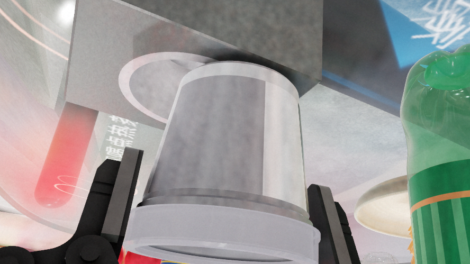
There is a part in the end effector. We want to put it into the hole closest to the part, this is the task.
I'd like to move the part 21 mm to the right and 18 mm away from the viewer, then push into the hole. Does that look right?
No. That move goes the wrong way. Swing the part's back end 3 degrees toward the viewer, pivoting on its leading end. Shift the part 21 mm to the left and 18 mm away from the viewer. Then slide it straight in.
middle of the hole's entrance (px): [192, 98]
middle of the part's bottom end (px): [239, 92]
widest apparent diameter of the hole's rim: 127 px
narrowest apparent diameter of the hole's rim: 64 px
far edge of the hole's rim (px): [190, 125]
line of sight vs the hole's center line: 60 degrees
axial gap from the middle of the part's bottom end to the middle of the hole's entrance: 4 mm
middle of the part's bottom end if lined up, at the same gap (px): [191, 104]
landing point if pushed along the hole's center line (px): [240, 86]
